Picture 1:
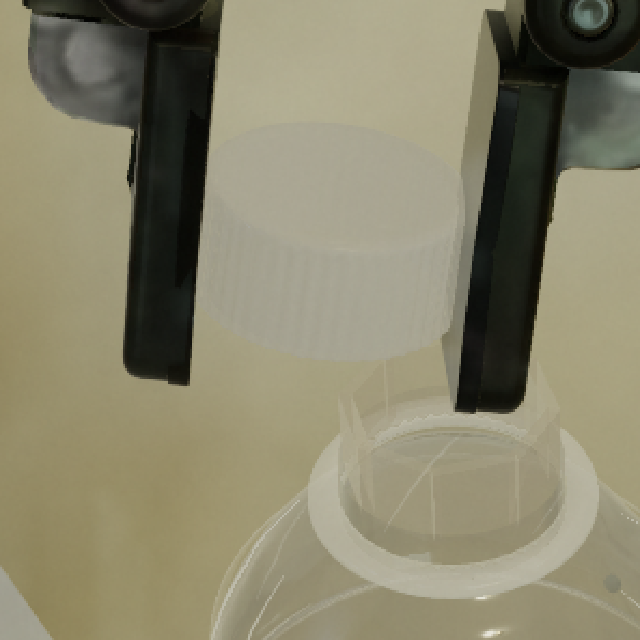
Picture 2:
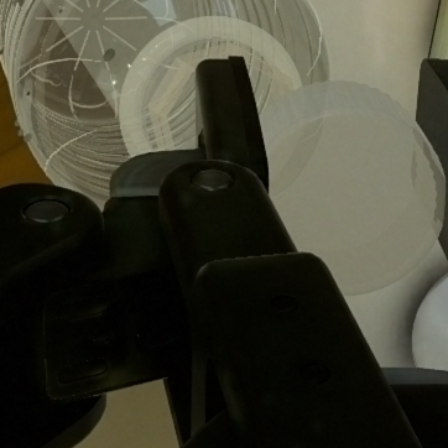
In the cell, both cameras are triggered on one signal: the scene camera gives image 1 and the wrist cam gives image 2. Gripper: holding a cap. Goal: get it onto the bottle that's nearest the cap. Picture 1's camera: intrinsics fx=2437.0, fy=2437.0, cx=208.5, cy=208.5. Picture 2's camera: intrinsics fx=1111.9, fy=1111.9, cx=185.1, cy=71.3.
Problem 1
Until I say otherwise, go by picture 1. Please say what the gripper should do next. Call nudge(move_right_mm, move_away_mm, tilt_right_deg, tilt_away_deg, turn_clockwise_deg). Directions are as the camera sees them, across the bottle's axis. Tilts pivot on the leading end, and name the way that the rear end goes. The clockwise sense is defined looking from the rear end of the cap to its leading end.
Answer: nudge(12.7, -6.2, -10, -7, 0)
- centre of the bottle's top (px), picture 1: (448, 402)
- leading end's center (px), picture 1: (323, 289)
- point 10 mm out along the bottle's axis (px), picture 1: (446, 329)
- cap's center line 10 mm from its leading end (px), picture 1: (334, 208)
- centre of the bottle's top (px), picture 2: (231, 124)
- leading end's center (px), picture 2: (332, 172)
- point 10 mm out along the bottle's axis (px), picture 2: (247, 136)
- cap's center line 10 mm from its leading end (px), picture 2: (343, 196)
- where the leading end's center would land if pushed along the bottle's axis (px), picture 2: (309, 156)
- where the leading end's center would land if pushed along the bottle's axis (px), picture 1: (329, 371)
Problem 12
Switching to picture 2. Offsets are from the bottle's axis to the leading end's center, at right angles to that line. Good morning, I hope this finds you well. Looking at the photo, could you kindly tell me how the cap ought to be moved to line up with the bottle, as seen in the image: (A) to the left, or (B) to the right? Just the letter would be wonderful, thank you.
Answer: A
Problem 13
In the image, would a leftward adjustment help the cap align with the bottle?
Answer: Yes
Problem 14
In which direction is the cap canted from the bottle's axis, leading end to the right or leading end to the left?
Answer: right
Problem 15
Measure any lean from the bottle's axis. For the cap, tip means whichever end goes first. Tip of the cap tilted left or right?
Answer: Right
